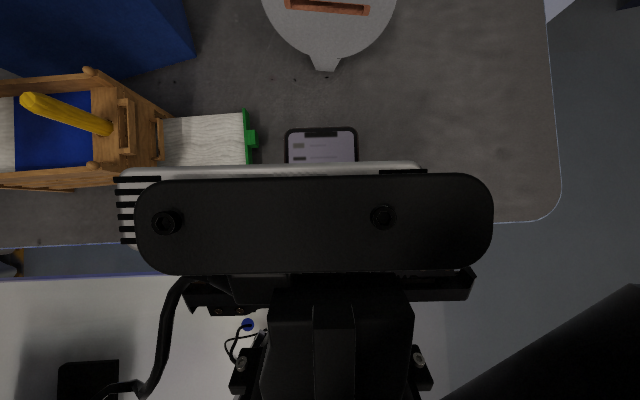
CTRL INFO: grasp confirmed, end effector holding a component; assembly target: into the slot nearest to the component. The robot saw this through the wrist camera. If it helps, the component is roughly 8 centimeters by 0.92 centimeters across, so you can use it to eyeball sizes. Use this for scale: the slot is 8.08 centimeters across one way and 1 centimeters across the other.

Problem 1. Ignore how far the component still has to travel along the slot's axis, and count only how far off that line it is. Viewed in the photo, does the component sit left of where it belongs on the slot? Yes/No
No
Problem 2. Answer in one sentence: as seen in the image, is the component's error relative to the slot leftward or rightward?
Its error is rightward.
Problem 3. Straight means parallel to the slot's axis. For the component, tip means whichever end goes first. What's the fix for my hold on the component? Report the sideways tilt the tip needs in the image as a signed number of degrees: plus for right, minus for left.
7°
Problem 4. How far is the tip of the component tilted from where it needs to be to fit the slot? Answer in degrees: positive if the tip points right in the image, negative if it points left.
-7°
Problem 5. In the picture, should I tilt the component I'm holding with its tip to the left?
No
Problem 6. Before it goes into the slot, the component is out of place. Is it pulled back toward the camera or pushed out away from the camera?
Pushed out
